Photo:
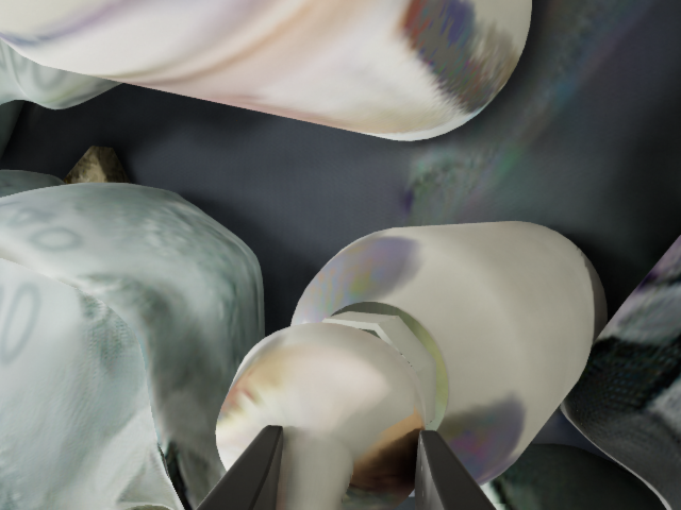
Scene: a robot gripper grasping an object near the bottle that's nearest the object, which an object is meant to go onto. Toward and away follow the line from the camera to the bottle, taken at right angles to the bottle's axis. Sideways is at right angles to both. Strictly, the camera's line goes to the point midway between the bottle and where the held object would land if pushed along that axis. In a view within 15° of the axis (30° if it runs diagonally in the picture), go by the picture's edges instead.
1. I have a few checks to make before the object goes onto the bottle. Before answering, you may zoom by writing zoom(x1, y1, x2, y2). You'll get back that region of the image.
zoom(200, 160, 550, 510)
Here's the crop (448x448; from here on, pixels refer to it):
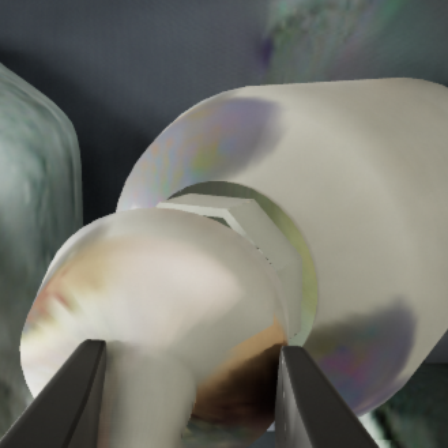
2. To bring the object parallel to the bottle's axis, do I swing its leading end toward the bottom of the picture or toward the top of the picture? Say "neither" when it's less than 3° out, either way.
down
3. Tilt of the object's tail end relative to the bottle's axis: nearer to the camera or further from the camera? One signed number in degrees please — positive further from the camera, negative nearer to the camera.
-8
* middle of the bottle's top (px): x=191, y=296
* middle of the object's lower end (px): x=164, y=310
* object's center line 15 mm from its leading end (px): x=149, y=381
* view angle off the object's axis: 39°
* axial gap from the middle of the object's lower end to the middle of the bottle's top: 8.7 mm
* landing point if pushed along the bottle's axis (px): x=192, y=295
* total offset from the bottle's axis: 0.2 mm
